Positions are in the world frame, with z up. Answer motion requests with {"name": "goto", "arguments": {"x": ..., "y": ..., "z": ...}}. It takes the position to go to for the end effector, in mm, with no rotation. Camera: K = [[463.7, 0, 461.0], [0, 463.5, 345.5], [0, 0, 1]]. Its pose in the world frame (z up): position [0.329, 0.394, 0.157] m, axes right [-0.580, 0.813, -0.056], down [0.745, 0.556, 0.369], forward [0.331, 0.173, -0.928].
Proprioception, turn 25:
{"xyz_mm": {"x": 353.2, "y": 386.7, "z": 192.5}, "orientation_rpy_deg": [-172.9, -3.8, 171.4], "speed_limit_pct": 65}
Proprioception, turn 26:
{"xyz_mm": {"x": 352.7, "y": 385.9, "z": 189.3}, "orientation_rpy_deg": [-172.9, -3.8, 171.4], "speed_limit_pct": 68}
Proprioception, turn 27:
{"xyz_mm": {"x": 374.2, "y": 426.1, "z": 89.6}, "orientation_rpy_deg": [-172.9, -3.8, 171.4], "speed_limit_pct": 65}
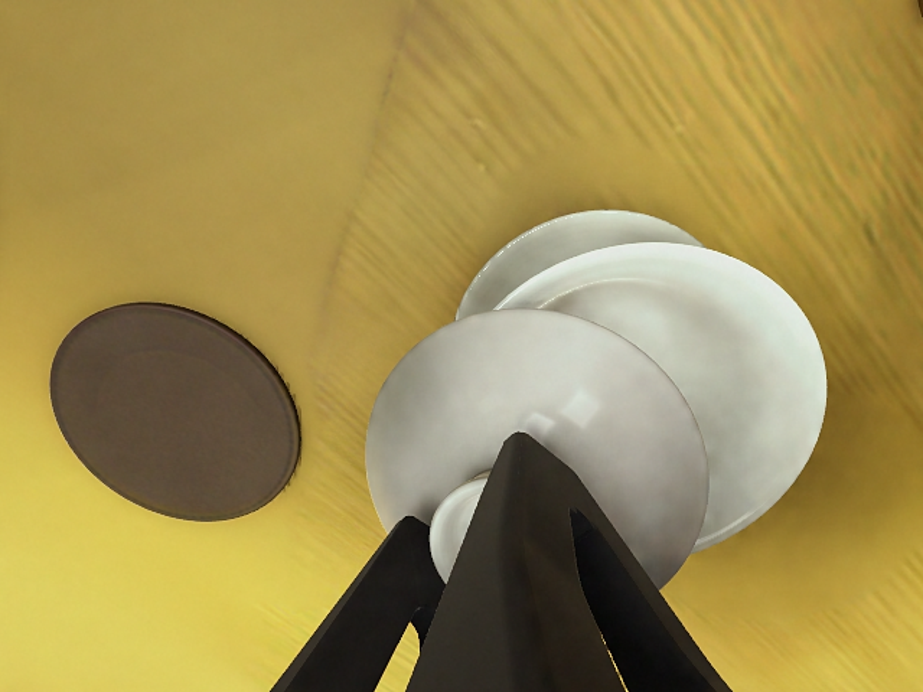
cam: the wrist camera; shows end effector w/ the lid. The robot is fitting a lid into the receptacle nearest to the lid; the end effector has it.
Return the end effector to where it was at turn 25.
{"name": "goto", "arguments": {"x": 353.2, "y": 386.7, "z": 192.5}}

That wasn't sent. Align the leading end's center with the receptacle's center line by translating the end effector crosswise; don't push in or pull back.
{"name": "goto", "arguments": {"x": 355.2, "y": 443.6, "z": 89.6}}

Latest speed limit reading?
65%
